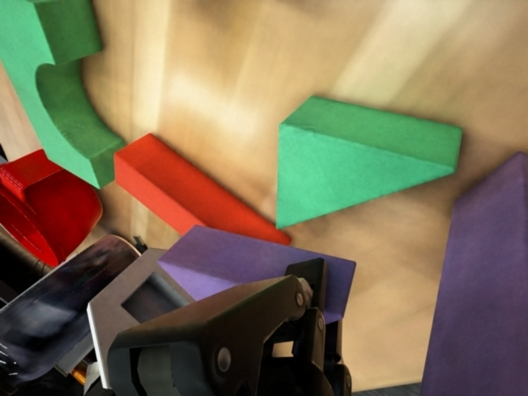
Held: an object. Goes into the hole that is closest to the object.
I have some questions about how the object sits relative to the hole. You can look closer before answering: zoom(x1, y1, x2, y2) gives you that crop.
zoom(40, 106, 330, 396)
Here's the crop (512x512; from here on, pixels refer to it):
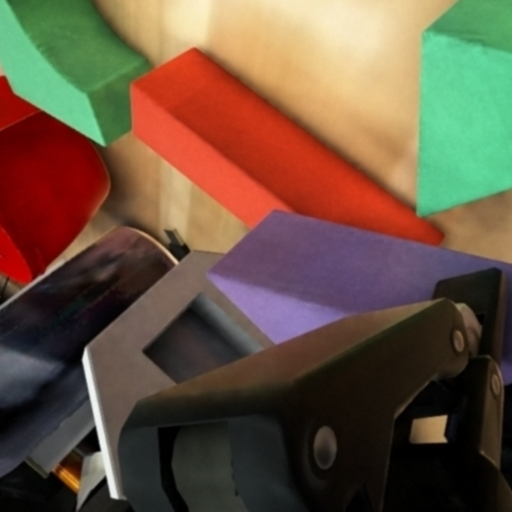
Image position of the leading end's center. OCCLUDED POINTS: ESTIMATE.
[315, 315]
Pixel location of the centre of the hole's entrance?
[228, 371]
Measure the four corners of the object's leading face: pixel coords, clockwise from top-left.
[202, 275], [272, 210], [408, 348], [364, 434]
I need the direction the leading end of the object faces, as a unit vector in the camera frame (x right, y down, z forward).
[-0.61, 0.51, 0.61]
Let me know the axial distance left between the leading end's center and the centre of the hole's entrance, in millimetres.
108.4 mm
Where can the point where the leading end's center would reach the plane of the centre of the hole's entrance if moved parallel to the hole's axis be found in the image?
[236, 365]
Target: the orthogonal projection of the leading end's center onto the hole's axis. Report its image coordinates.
[305, 322]
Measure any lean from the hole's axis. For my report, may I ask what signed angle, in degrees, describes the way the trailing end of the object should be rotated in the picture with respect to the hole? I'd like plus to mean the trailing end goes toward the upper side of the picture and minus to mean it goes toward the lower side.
-7°
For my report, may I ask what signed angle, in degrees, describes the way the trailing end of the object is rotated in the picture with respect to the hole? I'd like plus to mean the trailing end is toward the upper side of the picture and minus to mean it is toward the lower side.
+7°
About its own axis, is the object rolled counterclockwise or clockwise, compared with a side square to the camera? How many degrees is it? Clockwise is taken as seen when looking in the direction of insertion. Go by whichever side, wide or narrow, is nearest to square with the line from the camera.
Counterclockwise, 18°
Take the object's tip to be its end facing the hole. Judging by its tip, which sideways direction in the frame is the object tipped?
Left
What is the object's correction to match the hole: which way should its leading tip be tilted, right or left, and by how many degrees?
Right, 9 degrees
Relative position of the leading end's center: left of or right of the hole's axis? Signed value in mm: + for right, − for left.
+3.5
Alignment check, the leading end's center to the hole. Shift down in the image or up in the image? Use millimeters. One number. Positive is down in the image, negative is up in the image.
+3.0
